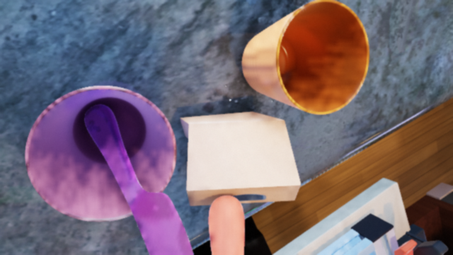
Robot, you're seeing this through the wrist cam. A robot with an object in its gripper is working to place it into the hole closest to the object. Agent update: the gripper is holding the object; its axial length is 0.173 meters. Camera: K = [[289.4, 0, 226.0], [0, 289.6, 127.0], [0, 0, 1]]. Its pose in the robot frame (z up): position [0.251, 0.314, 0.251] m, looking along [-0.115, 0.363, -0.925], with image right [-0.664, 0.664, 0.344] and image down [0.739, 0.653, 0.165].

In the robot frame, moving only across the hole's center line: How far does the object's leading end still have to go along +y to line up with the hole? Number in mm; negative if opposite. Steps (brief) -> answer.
Move right ≈ 13.3 mm, along [-0.72, 0.60, 0.34]
Move to the far side ≈ 5.7 mm, along [0.35, 0.75, -0.57]
y: 13.3 × 0.6 + 5.7 × 0.75 = 12.3 mm
So: 12.3

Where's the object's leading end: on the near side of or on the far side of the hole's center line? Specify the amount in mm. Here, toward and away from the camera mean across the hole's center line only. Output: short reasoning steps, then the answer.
Leading end at (226, 197), hole at (246, 197)
Gap along the axis ≈ 1.4 mm
Pushed straight in, it lands at (226, 195)
Its miss has a component of 4.0 px to the near side
Scale that way ≈ 0.72 px/mm
Offset = 4.0 / 0.72 = 5.6 mm
So: 5.6 mm to the near side

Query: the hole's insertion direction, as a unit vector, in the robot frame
[-0.59, -0.29, -0.75]

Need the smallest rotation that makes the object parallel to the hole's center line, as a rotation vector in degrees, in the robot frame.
[-3, 1, 2]

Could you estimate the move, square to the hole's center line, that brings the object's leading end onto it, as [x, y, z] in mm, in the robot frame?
[-7.6, 12.2, 1.3]
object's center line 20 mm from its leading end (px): (227, 226)
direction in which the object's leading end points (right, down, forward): [-0.04, -0.71, 0.70]
